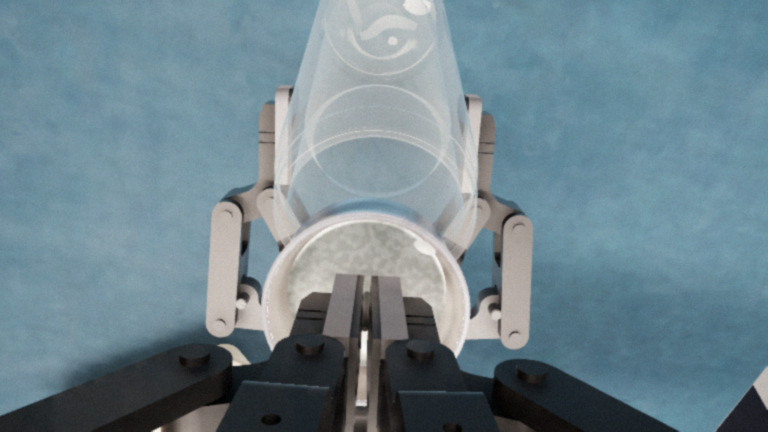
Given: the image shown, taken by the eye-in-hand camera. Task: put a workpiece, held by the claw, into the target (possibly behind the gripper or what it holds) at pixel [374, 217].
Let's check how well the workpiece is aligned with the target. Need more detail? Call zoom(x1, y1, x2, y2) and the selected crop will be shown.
zoom(60, 40, 440, 420)
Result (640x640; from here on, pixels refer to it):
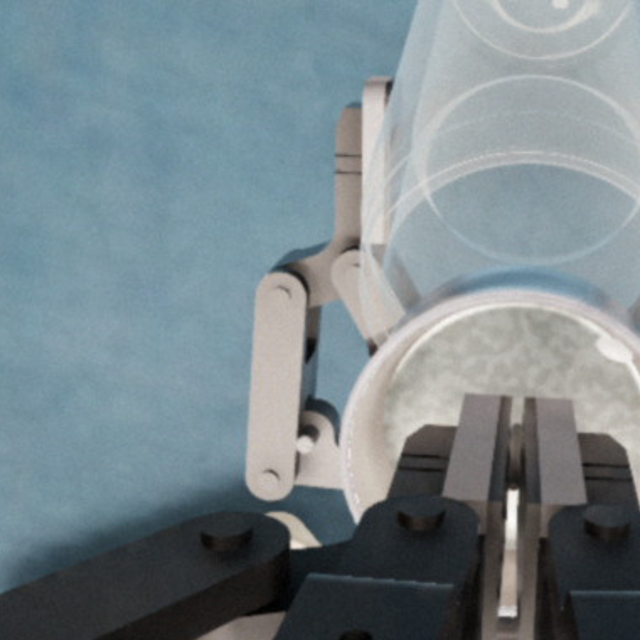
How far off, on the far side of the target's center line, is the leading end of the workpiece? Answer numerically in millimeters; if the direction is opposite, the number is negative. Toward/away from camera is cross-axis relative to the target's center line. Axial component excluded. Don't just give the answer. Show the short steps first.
Leading end at (518, 405), target at (530, 298)
Gap along the axis ≈ 25.2 mm
Pushed straight in, it lands at (522, 314)
Its miss has a component of 16.8 px farther from the camera
Scale that way ≈ 4.51 px/mm
Offset = 16.8 / 4.51 = 3.7 mm
Final answer: 3.7
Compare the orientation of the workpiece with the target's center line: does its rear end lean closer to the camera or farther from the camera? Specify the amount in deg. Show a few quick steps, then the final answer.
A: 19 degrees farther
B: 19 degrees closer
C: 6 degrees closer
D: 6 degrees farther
Leading end at (518, 405)
30 mm back along its center line: (513, 486)
If it were straight, that would be at (512, 545)
The difference has a component of 50.4 px closer to the camera
At about 5.09 px/mm, that's 50.4 / 5.09 = 9.9 mm
Its rear end leans asin(9.9 / 30) = 19° that way, so its leading end points farther from the camera
Final answer: B
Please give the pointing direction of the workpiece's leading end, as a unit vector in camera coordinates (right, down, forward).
[0.00, -0.27, 0.96]
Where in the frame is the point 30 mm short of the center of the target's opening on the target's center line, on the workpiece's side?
(526, 408)
